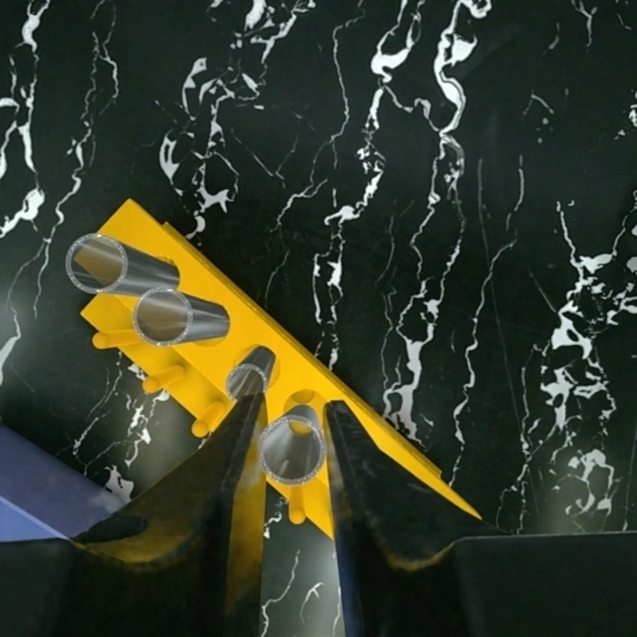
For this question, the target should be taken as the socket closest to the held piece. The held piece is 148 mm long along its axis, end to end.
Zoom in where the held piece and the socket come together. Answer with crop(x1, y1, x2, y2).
crop(240, 360, 360, 480)
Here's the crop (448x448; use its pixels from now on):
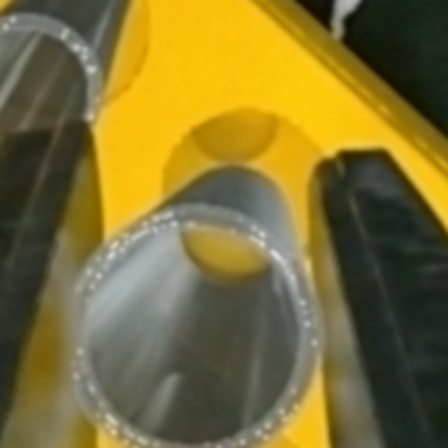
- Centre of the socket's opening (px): [246, 196]
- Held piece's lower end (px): [233, 223]
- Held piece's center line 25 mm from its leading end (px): [229, 233]
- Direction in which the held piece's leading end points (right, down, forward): [-0.01, 0.13, 0.99]
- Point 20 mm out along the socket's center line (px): [251, 223]
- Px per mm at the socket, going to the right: 7.8

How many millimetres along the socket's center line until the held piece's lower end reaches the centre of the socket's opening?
Unclear from nearly end-on: roughly 0 to 24 mm. A side view would settle it.
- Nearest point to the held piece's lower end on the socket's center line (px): [247, 198]
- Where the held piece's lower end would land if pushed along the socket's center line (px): [233, 220]
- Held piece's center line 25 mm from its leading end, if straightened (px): [238, 261]

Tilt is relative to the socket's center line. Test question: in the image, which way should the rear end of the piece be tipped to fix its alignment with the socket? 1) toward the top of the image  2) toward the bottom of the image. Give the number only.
2

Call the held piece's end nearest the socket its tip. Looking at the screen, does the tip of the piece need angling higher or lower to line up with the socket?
Higher

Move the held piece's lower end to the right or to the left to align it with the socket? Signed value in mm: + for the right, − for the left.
1.7

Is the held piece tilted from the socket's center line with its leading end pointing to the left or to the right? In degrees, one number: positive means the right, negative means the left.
2

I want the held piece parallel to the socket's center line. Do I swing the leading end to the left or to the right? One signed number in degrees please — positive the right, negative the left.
-2

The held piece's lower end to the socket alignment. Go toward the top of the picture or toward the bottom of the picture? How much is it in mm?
3.1 mm up

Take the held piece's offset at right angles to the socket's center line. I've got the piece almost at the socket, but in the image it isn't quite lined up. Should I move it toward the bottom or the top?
top

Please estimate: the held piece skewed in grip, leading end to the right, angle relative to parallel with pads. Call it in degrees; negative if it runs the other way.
0
